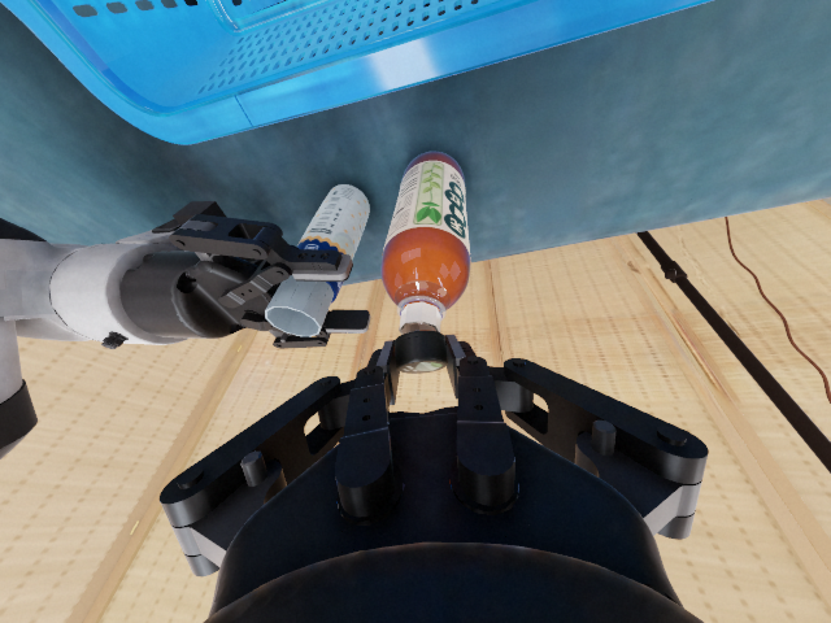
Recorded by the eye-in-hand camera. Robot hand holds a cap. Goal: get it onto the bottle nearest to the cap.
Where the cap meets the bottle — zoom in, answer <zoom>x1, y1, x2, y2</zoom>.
<zoom>370, 280, 500, 410</zoom>
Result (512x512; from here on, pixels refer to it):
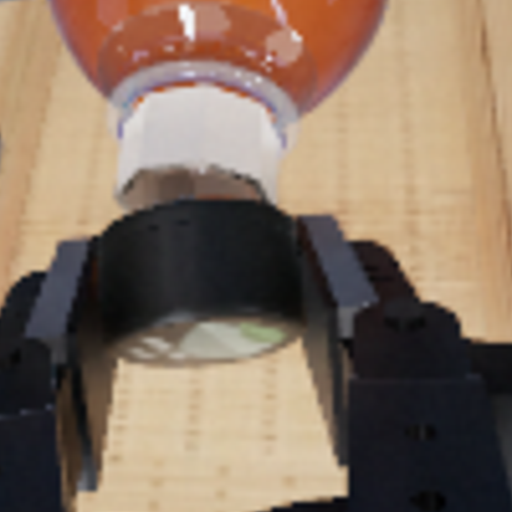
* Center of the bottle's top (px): (195, 207)
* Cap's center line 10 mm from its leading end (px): (201, 298)
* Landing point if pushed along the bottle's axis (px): (197, 213)
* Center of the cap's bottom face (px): (195, 235)
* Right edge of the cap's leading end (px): (294, 227)
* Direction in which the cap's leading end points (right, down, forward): [-0.09, -0.88, 0.46]
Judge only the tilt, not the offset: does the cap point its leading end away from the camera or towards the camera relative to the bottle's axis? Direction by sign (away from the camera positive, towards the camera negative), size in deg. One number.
-9.1
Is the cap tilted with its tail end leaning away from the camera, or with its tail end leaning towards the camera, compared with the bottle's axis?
Away
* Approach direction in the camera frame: [0.09, -0.80, 0.60]
